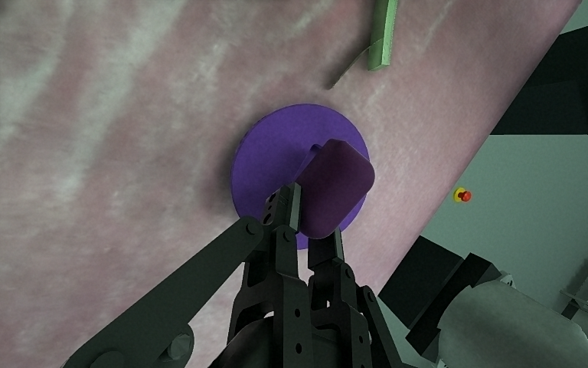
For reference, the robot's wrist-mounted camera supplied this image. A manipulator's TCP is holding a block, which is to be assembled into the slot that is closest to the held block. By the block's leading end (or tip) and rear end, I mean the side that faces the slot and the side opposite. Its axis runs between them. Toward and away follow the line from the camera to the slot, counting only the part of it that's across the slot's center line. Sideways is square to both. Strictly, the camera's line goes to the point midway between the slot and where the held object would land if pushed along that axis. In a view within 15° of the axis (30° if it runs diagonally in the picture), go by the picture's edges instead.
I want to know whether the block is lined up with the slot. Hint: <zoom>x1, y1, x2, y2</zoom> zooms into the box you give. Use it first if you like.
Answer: <zoom>180, 90, 360, 270</zoom>
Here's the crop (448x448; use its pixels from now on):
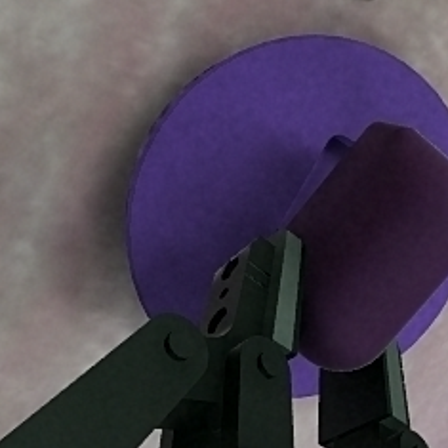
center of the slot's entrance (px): (319, 231)
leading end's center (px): (338, 229)
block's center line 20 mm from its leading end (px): (365, 251)
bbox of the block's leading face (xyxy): [235, 113, 437, 332]
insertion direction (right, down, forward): [-0.30, -0.23, 0.93]
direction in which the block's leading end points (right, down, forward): [-0.25, -0.30, 0.92]
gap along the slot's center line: 25.3 mm
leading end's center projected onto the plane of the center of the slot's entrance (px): (308, 213)
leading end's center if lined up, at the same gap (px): (350, 250)

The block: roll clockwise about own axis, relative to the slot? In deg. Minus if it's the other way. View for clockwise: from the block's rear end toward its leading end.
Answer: 8

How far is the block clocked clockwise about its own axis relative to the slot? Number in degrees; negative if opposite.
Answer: 8

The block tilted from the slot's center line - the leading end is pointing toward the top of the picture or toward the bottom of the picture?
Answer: up

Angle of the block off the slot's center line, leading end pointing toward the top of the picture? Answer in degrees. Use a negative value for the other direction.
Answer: 5

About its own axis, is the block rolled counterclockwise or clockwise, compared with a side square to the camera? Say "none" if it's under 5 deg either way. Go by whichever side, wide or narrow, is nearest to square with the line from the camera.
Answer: none

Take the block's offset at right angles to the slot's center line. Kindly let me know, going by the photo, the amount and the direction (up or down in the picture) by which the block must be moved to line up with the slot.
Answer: Down, 3.7 mm

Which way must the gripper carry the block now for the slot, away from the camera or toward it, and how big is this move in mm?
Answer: Away from the camera, 7.2 mm.
